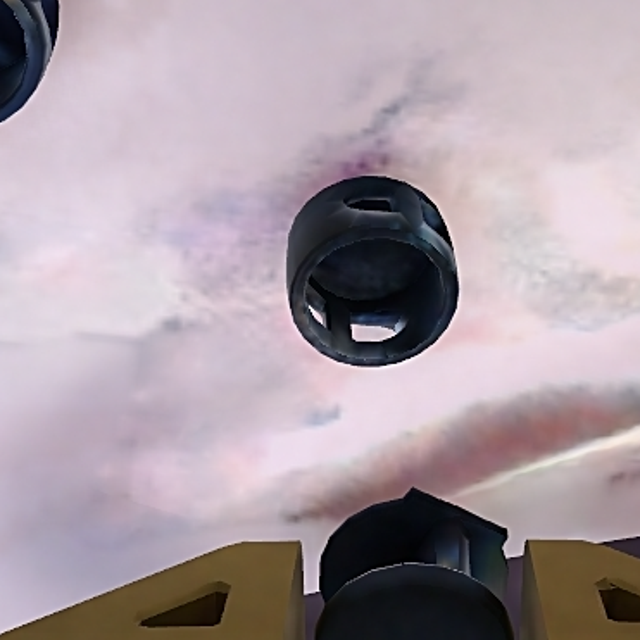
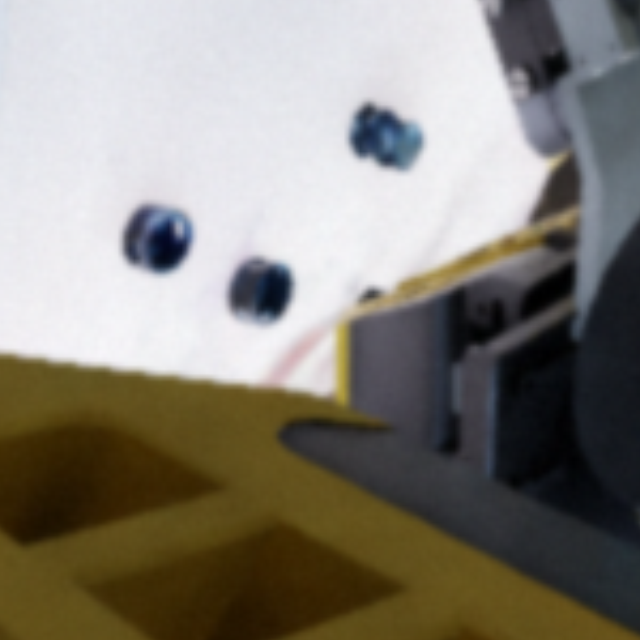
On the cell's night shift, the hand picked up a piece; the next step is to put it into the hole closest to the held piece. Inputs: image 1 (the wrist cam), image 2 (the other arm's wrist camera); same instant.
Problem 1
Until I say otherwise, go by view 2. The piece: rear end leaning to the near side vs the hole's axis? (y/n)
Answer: yes
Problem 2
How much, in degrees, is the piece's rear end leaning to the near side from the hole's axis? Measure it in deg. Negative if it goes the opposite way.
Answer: 5
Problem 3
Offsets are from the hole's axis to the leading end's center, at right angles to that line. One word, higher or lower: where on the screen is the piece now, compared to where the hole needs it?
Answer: higher
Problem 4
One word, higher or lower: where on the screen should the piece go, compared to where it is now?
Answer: lower
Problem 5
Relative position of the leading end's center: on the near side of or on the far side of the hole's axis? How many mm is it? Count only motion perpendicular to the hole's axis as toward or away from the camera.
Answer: near side, 0.9 mm
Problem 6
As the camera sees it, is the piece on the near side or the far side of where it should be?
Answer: the near side
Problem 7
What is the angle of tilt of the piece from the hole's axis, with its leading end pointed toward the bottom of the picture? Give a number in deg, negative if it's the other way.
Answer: -1
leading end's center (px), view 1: [413, 569]
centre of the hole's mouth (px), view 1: [375, 300]
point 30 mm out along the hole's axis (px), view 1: [405, 532]
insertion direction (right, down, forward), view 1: [-0.10, -0.43, 0.90]
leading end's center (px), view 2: [367, 315]
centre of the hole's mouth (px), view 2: [273, 295]
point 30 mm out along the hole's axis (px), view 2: [353, 318]
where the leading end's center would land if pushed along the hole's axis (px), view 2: [273, 289]
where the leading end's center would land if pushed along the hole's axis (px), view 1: [375, 285]
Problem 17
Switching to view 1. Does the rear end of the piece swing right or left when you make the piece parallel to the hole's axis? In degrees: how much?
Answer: right, 5°
